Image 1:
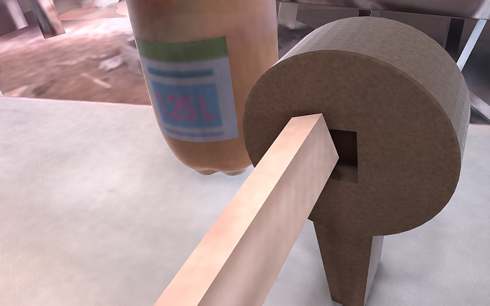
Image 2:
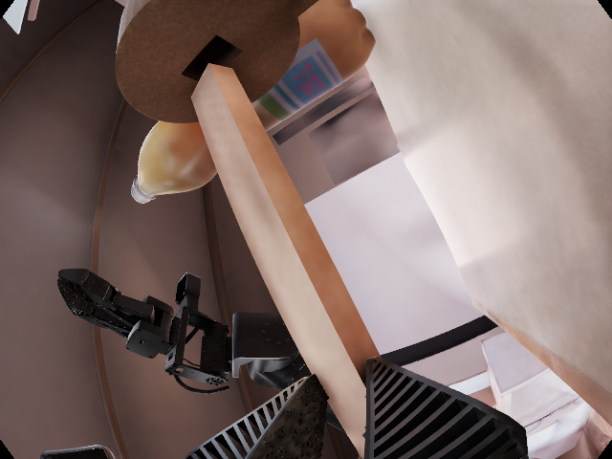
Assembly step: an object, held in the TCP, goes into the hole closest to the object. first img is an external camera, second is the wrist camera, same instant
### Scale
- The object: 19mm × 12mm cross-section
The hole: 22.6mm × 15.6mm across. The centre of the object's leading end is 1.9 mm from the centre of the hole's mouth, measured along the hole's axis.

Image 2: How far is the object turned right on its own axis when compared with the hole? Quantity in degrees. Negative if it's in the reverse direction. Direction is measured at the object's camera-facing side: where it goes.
-14
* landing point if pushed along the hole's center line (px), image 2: (210, 80)
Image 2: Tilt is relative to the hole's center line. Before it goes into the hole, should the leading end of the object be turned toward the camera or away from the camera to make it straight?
toward
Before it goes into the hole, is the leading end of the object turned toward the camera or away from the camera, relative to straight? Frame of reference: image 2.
away
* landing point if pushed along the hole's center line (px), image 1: (317, 134)
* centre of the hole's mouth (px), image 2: (211, 61)
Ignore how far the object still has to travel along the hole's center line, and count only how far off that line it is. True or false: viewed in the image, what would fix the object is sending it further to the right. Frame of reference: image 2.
True
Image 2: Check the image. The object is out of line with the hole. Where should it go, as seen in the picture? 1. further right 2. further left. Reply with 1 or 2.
1
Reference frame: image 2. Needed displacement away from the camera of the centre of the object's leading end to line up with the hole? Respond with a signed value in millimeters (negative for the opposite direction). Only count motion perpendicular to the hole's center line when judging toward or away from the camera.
-10
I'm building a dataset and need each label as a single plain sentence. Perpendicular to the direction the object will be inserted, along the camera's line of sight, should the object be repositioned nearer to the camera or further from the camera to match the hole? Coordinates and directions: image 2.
It should be repositioned nearer to the camera.
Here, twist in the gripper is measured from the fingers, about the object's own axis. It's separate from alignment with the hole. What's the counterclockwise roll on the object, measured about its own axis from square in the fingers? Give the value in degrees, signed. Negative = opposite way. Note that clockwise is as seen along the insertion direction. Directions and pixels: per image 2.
20
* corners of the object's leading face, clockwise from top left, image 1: (291, 117), (322, 113), (339, 157), (309, 159)
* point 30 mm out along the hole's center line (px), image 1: (304, 208)
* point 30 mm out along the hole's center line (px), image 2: (228, 109)
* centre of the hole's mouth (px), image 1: (336, 155)
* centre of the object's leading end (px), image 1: (315, 137)
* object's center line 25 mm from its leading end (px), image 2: (227, 119)
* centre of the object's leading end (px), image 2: (211, 82)
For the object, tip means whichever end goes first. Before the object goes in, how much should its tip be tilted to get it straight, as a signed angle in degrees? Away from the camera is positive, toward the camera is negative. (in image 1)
+3°
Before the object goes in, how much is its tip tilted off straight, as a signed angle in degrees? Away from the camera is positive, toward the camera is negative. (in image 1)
-3°
